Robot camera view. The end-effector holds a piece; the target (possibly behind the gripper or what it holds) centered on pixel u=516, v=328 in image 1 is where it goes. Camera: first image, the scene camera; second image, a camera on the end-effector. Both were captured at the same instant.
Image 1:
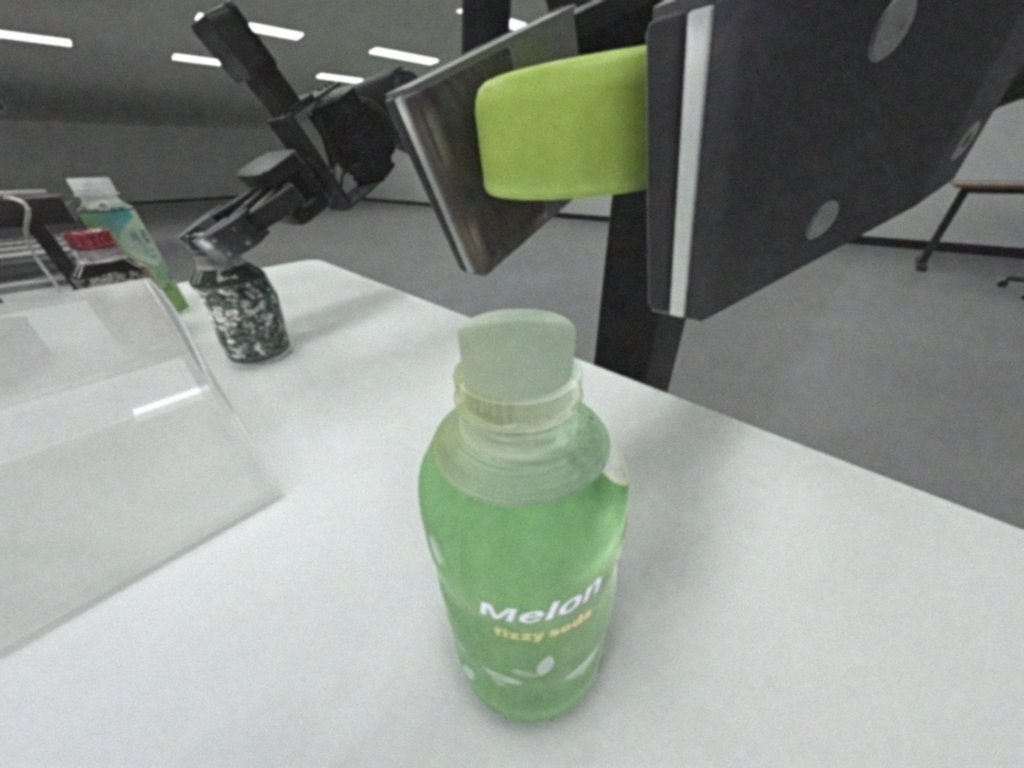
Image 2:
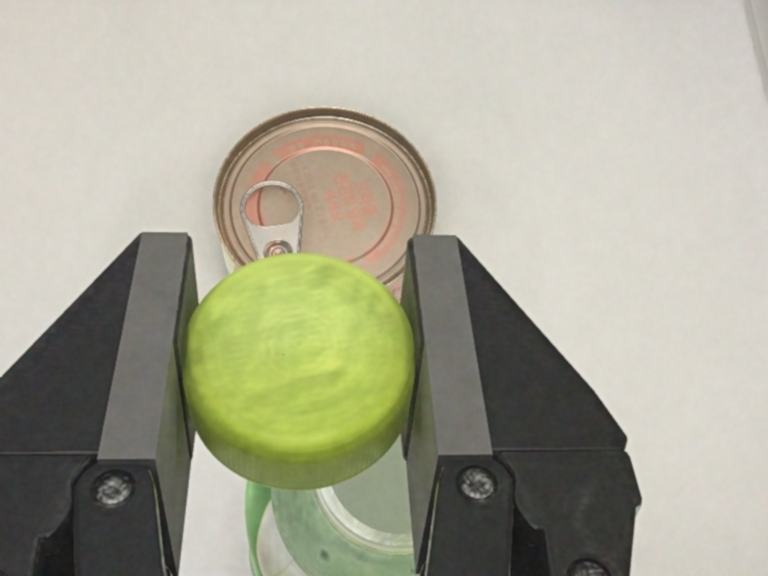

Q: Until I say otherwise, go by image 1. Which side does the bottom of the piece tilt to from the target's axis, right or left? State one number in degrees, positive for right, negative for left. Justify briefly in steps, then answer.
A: Bottom at [590, 174]
10 mm back along its center line: [592, 83]
If it were straight, that would be at [598, 83]
The difference has a component of 6.7 px left
At about 8.0 px/mm, that's 6.7 / 8.0 = 0.8 mm
Its back end leans asin(0.8 / 10) = 5° that way, so its bottom points right
=> 5
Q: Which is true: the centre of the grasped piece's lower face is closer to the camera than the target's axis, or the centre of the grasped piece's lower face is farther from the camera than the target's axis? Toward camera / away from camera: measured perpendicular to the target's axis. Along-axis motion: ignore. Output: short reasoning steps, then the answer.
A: Image 1: bottom at [590, 174], target at [516, 328]
Image 2: bottom at [300, 383], target at [404, 445]
Let g be the gap along the axis, d the offset away from image 1's camera, and s the offset to the right in image 1
s ≈ 12.3 mm
In image 1 it looks 21.7 mm out along the axis: 0.92 g + 0.4 d - 0.03 s = 21.7
In image 2 it looks -16.3 mm across the axis (right is positive): 0.85 d - 0.52 s = -16.3
Solving: g = 29.1 mm, d = -11.7 mm
=> closer
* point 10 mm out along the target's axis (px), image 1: [515, 283]
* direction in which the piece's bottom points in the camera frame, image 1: [0.12, 0.78, 0.62]
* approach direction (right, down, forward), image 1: [0.03, 0.84, 0.54]
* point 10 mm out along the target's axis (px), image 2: [410, 430]
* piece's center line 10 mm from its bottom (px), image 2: [299, 350]
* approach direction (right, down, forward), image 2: [-0.06, 0.40, 0.91]
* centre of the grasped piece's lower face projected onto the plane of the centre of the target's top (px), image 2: [304, 437]
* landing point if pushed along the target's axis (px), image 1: [576, 354]
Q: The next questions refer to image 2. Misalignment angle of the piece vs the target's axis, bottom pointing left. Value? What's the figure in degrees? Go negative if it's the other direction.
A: 0
